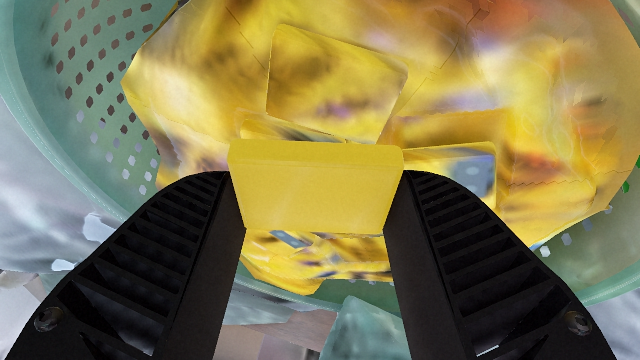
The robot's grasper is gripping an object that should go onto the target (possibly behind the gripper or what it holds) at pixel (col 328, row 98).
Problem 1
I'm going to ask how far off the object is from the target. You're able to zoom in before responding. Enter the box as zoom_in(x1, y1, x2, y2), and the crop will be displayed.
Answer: zoom_in(110, 0, 450, 340)
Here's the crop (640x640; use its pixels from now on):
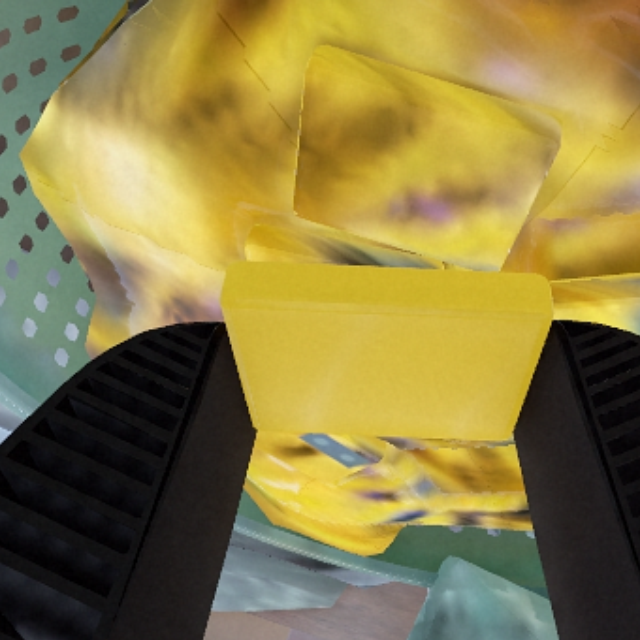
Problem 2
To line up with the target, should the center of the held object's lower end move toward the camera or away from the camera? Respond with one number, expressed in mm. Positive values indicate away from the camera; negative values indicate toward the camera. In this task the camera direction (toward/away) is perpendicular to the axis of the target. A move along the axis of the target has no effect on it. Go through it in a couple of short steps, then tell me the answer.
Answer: Leading end at (386, 340), target at (411, 184)
Gap along the axis ≈ 30.4 mm
Pushed straight on, it lands at (426, 200)
Its miss has a component of 10.5 px away from the camera
Scale that way ≈ 4.64 px/mm
Offset = 10.5 / 4.64 = 2.3 mm
So: -2.3
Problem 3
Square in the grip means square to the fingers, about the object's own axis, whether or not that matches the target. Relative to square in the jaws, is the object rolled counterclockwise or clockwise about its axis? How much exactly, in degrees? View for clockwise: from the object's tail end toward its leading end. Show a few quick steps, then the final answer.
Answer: Across its leading end, its midline runs from (243, 334) to (527, 347)
Square in the fingers, that would run from (244, 337) to (528, 344)
So it's rolled about 2° clockwise
So: Clockwise, 2°
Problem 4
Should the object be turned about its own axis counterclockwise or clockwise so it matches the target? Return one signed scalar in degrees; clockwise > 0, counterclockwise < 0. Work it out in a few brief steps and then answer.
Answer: Across its leading end, its midline runs from (243, 334) to (527, 347)
Matched to the target, that would run from (242, 320) to (521, 360)
So it's rolled about 9° counterclockwise
So: 9
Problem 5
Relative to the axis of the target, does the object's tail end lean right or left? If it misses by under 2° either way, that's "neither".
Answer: Right
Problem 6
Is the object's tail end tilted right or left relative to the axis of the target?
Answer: Right
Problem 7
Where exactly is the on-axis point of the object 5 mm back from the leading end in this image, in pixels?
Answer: (384, 370)
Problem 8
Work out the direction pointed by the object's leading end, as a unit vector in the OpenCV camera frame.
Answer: [0.03, -0.80, 0.61]
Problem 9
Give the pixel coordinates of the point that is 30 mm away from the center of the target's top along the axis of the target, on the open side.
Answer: (367, 322)
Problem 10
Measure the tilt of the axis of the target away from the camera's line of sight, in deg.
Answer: 41°
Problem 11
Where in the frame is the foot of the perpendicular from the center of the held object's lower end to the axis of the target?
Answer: (366, 324)
